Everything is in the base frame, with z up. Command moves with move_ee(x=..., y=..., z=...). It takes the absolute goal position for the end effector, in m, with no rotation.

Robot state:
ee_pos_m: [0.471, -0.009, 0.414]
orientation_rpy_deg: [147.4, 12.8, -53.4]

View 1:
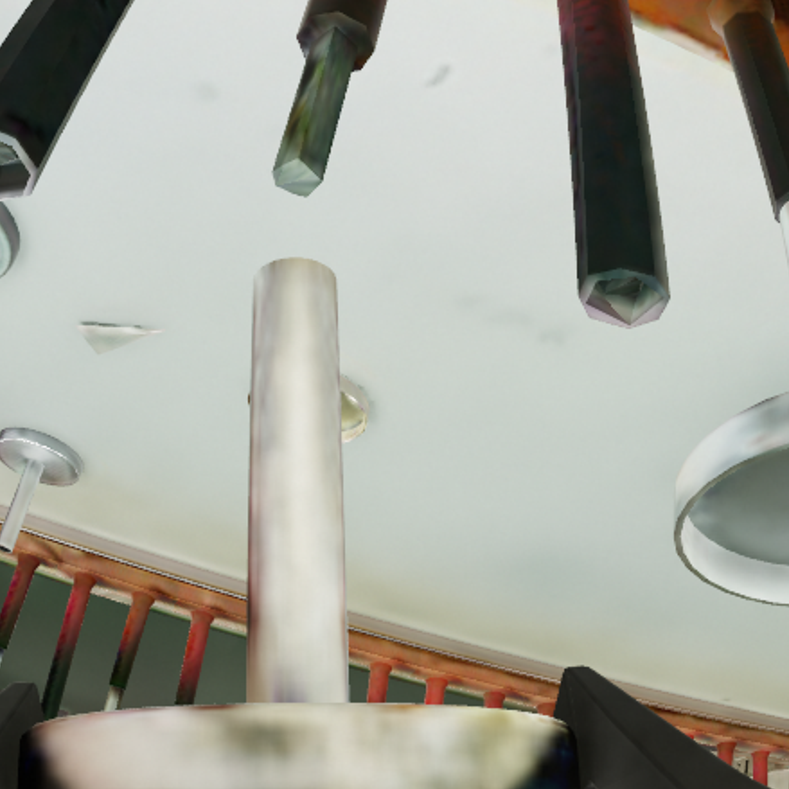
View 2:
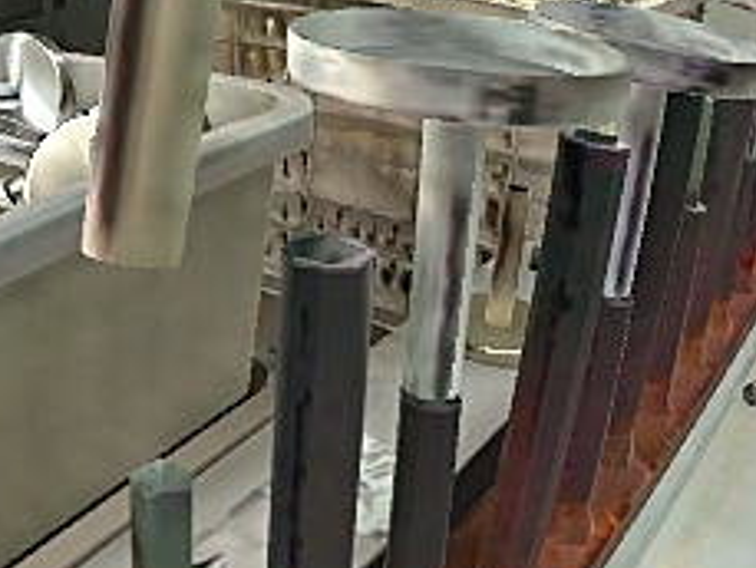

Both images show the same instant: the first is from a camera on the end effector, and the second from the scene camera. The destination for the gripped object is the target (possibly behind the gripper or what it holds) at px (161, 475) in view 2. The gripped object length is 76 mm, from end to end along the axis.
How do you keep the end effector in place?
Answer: move_ee(x=0.471, y=-0.009, z=0.414)
